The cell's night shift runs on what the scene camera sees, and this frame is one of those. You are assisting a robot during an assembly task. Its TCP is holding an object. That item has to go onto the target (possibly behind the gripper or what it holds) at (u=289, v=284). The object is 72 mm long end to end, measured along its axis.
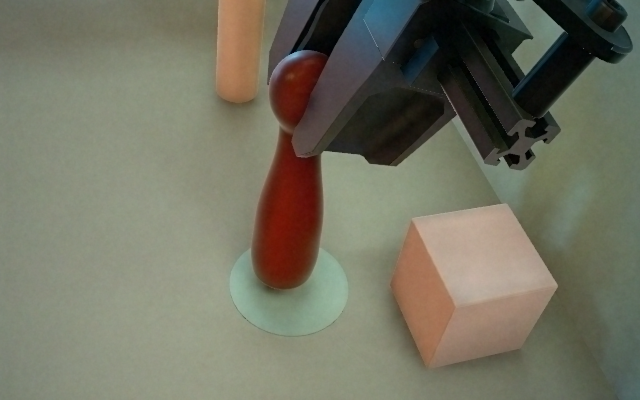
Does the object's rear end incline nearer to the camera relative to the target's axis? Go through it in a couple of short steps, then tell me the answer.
Bottom at [282, 267]
50 mm back along its center line: [301, 133]
If it were straight, that would be at [301, 138]
The difference has a component of 4.4 px further from the camera
At about 2.85 px/mm, that's 4.4 / 2.85 = 1.5 mm
Its rear end leans asin(1.5 / 50) = 2° that way, so its bottom points nearer to the camera
=> no
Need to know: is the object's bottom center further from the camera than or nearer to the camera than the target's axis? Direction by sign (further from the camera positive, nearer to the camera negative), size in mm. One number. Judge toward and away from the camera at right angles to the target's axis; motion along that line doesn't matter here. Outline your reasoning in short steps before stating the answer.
Bottom at [282, 267], target at [289, 284]
Gap along the axis ≈ 3.1 mm
Pushed straight on, it lands at [281, 273]
Its miss has a component of 8.9 px further from the camera
Scale that way ≈ 2.81 px/mm
Offset = 8.9 / 2.81 = 3.2 mm
=> +3.2
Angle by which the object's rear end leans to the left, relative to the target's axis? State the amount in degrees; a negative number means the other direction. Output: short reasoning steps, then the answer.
Bottom at [282, 267]
50 mm back along its center line: [301, 133]
If it were straight, that would be at [301, 138]
The difference has a component of 1.2 px to the left
At about 4.23 px/mm, that's 1.2 / 4.23 = 0.3 mm
Its rear end leans asin(0.3 / 50) = 0° that way
=> 0
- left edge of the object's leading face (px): [252, 262]
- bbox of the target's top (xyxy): [229, 238, 348, 335]
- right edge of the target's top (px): [348, 293]
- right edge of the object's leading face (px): [312, 271]
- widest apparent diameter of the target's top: 119 px
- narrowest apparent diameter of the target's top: 96 px
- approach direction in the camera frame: [-0.13, 0.67, 0.73]
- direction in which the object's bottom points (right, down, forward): [-0.13, 0.70, 0.71]
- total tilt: 2°
